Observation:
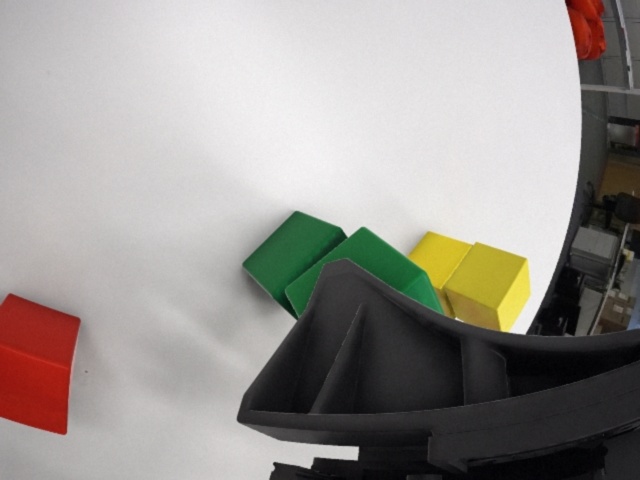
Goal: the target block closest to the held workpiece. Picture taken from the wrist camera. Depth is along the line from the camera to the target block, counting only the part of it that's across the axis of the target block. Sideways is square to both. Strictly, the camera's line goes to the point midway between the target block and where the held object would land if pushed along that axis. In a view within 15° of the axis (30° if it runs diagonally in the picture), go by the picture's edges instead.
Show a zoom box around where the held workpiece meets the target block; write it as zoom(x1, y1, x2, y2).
zoom(190, 140, 440, 390)
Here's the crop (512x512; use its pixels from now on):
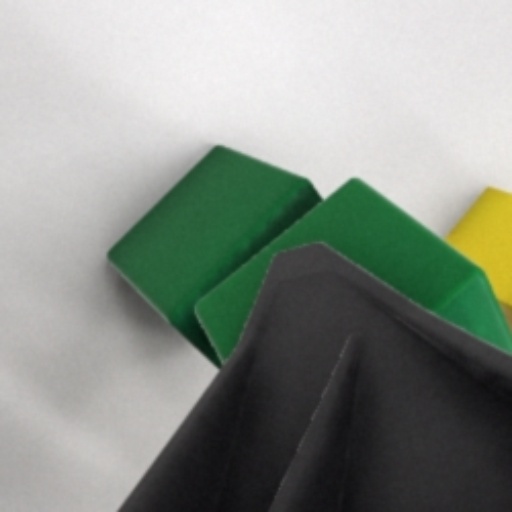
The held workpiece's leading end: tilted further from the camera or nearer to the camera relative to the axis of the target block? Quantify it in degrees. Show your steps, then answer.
Leading end at (319, 300)
10 mm back along its center line: (338, 321)
If it were straight, that would be at (343, 315)
The difference has a component of 1.0 px nearer to the camera
At about 2.85 px/mm, that's 1.0 / 2.85 = 0.4 mm
Its back end leans asin(0.4 / 10) = 2° that way, so its leading end points further from the camera
Final answer: Further, 2 degrees
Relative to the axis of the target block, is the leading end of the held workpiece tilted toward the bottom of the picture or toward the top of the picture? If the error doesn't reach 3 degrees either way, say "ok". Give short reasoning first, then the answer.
Leading end at (319, 300)
10 mm back along its center line: (338, 321)
If it were straight, that would be at (343, 315)
The difference has a component of 7.7 px toward the bottom of the picture
At about 4.12 px/mm, that's 7.7 / 4.12 = 1.9 mm
Its back end leans asin(1.9 / 10) = 11° that way, so its leading end points toward the top of the picture
Final answer: Up
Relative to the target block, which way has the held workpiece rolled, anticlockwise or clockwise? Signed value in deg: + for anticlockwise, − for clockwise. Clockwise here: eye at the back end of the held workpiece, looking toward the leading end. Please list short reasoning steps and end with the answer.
Across its leading end, its midline runs from (244, 361) to (393, 239)
Matched to the target block, that would run from (245, 361) to (392, 238)
So it's rolled about 1° clockwise
Final answer: -1
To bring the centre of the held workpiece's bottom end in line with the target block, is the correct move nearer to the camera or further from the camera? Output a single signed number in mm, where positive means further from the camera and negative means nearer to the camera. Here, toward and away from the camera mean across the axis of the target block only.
-0.6
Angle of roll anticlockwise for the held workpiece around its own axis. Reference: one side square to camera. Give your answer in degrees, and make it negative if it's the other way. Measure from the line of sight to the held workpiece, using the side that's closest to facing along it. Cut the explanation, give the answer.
-3
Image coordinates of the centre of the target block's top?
(292, 308)
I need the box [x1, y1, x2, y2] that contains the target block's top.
[170, 178, 389, 419]
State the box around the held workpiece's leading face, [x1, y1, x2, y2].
[189, 171, 425, 407]
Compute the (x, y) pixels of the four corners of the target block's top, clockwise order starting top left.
(310, 178), (389, 294), (275, 419), (170, 322)
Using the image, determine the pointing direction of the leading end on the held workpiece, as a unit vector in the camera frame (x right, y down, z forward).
[-0.38, -0.39, 0.84]
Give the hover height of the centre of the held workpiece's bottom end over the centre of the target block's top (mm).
6.5 mm
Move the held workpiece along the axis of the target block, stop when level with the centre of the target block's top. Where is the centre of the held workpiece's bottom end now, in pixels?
(305, 291)
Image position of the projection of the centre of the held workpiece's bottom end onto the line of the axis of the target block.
(306, 317)
